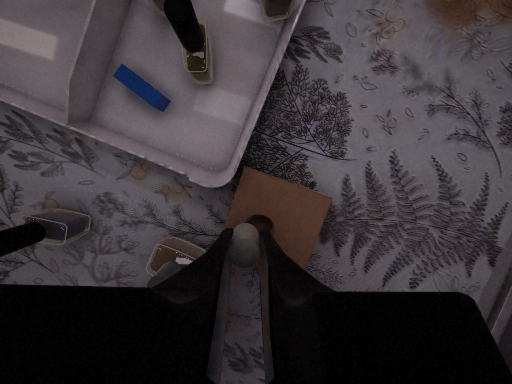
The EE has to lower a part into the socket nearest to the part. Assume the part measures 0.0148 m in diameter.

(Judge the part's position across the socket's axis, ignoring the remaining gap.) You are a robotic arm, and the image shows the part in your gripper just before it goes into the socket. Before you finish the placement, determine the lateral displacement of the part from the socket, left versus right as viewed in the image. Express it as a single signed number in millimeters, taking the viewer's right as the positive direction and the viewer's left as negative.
-8 mm
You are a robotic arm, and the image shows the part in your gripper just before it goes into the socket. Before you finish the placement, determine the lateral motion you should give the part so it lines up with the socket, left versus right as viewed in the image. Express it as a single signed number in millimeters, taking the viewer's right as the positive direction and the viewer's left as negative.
+8 mm
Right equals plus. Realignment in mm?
8 mm
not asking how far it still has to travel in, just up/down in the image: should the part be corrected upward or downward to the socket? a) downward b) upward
a
